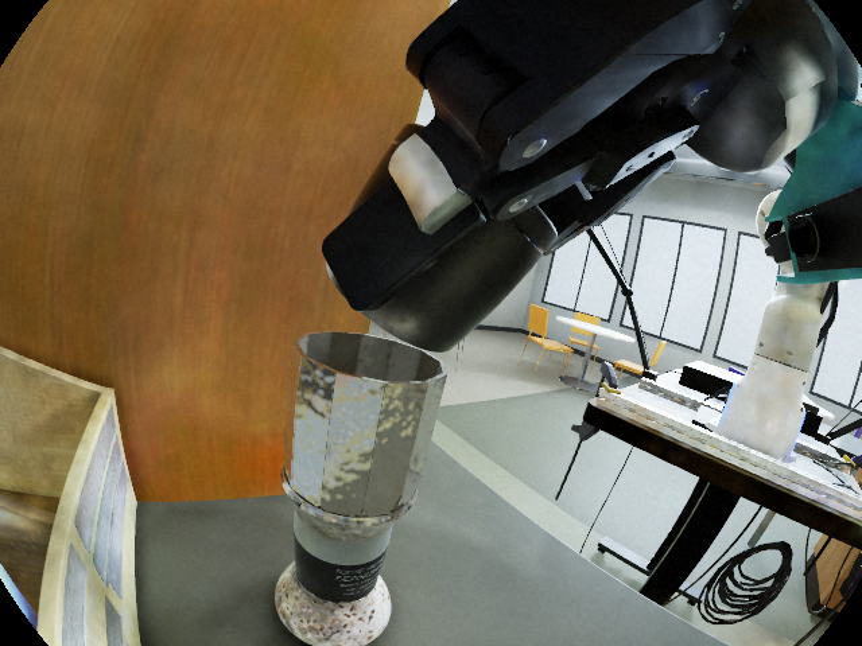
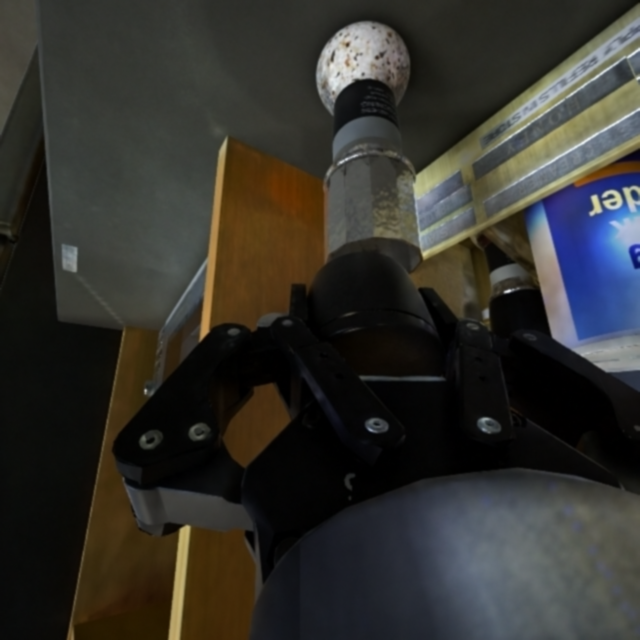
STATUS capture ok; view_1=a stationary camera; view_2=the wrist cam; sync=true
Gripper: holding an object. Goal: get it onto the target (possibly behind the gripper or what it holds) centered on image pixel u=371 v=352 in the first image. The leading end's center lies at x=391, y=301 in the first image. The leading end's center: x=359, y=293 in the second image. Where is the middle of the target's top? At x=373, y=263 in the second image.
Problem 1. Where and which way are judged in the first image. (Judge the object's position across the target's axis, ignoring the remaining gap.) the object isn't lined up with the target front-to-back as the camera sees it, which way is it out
back, away from the camera
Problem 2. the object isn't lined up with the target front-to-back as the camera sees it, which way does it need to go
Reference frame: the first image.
forward, toward the camera
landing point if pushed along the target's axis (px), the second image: x=357, y=264
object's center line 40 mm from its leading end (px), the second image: x=369, y=355
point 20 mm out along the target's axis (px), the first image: x=383, y=291
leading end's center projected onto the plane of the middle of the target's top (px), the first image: x=382, y=348
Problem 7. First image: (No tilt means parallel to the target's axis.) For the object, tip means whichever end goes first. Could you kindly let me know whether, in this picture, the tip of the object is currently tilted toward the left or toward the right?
The tip is tilted toward the left.
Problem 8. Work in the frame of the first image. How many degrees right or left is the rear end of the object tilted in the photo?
22° right.
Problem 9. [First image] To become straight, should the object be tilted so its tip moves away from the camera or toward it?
It should be tilted so its tip moves toward the camera.
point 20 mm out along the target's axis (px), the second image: x=375, y=299
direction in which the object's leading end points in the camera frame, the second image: [-0.03, -0.71, 0.70]
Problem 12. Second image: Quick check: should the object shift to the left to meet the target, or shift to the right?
It should shift to the right.
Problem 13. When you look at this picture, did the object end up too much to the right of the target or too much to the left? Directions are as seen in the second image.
left
